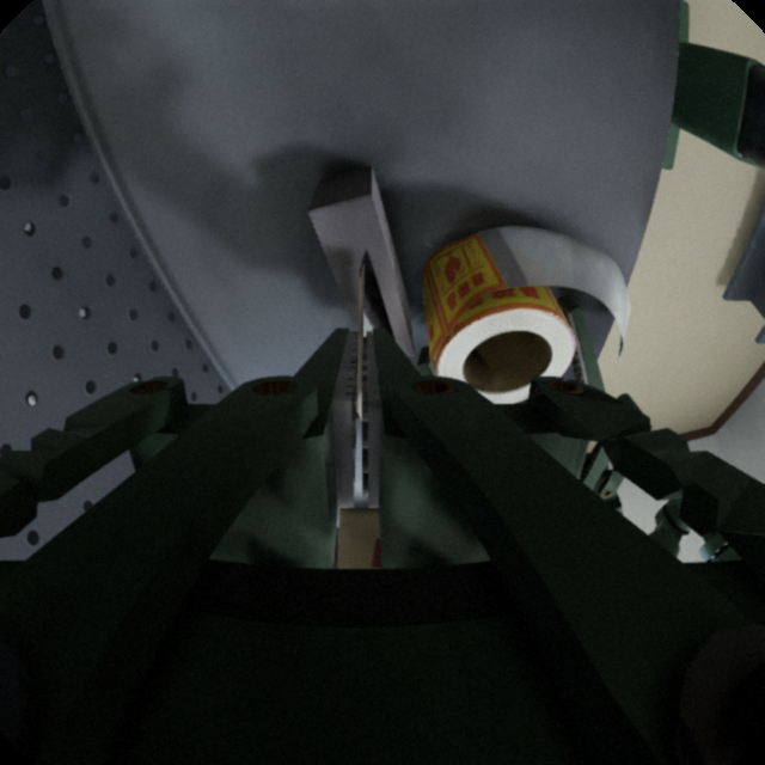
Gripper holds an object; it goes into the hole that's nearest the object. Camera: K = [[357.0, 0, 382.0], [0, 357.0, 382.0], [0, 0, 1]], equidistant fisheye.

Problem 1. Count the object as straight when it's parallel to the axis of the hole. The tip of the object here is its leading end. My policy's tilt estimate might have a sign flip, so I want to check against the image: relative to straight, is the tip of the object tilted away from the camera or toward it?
The tip is tilted toward the camera.

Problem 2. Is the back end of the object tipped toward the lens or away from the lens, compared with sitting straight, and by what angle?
Away from the lens, 6°

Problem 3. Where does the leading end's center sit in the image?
[372, 310]

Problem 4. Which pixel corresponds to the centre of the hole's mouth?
[372, 303]

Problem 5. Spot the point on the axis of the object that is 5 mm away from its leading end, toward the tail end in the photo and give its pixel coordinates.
[372, 319]

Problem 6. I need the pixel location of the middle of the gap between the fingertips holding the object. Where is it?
[360, 363]

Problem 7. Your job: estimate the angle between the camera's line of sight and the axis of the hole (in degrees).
39

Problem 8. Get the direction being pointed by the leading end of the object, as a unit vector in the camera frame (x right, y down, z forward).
[-0.03, -0.84, 0.54]

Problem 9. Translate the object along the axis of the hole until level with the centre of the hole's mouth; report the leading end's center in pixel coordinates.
[372, 306]

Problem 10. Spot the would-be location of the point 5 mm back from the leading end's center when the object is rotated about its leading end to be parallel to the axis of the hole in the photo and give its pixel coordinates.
[372, 318]
